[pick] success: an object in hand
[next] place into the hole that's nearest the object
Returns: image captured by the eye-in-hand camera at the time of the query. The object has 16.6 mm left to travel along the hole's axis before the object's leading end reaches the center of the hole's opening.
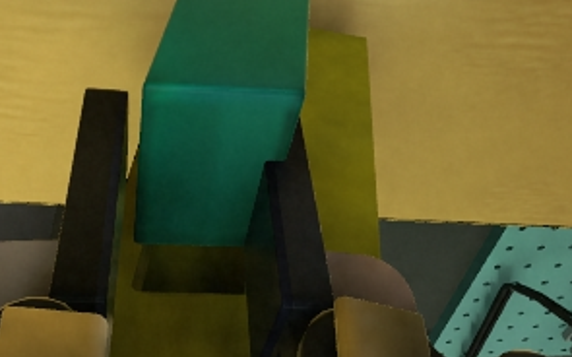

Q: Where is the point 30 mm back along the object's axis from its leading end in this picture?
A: (228, 49)

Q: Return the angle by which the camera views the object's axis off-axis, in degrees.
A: 45 deg

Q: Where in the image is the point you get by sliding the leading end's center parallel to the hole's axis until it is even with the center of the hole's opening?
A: (201, 237)

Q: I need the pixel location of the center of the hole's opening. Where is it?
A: (203, 227)

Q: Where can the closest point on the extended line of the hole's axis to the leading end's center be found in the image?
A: (212, 174)

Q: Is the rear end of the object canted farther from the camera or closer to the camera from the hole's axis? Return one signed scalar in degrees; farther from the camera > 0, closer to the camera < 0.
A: 3

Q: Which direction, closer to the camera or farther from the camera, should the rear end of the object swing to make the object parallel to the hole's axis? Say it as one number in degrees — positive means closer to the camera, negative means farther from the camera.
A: 3

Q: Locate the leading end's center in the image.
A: (209, 184)

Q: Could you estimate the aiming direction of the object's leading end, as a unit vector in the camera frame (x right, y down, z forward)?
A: [-0.10, 0.72, 0.69]

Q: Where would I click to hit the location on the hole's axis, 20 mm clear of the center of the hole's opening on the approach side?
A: (214, 162)

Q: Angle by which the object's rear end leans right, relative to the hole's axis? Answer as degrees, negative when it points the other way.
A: -1

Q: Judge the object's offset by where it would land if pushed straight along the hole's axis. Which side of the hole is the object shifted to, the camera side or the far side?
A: The camera side, 2.6 mm.

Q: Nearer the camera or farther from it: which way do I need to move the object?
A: Farther from it.

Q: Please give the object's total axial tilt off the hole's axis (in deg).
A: 3 deg
